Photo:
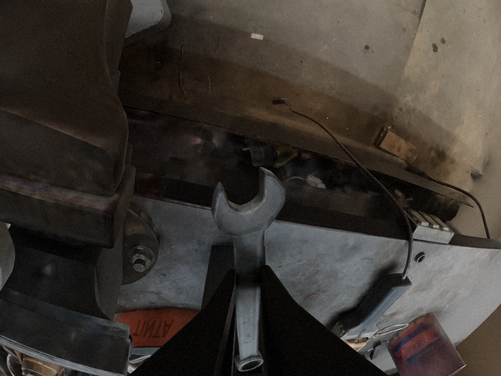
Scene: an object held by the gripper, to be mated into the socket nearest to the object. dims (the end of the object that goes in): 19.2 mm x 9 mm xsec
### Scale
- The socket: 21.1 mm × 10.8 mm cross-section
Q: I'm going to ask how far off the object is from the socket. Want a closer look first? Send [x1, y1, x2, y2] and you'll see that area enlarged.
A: [210, 276, 310, 376]
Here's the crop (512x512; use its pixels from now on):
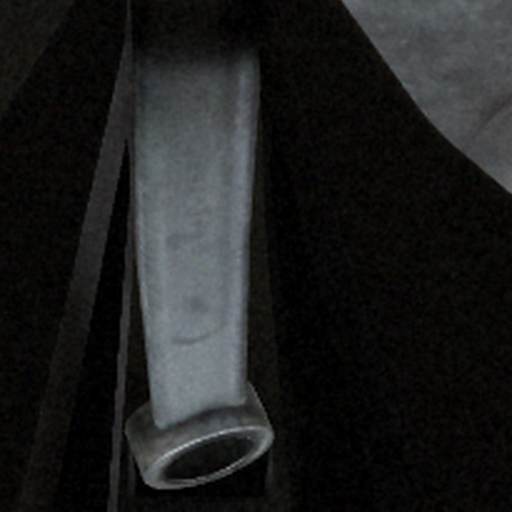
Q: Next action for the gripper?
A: Turn the object 20.7 degrees clockwise, as seen from its rear end. Then guide it straight in.
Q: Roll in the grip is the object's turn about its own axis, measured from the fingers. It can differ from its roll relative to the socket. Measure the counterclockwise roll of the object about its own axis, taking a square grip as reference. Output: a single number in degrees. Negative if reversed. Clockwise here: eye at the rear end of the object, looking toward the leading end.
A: 19.3
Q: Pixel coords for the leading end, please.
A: (198, 457)
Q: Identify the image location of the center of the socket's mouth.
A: (200, 464)
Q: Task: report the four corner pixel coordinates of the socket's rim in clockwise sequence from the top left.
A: (129, 431), (272, 432), (273, 497), (127, 495)
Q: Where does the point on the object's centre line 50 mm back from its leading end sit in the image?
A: (201, 308)
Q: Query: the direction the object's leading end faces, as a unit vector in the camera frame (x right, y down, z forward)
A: [-0.01, 0.87, 0.50]
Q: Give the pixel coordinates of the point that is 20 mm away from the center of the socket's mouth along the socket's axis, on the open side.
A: (201, 416)
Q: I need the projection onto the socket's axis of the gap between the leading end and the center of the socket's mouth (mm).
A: 3.5 mm
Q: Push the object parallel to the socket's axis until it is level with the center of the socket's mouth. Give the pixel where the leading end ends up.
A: (198, 465)
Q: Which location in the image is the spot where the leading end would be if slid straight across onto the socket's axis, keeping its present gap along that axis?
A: (200, 456)
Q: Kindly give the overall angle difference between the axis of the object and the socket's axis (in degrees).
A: 0.4 degrees
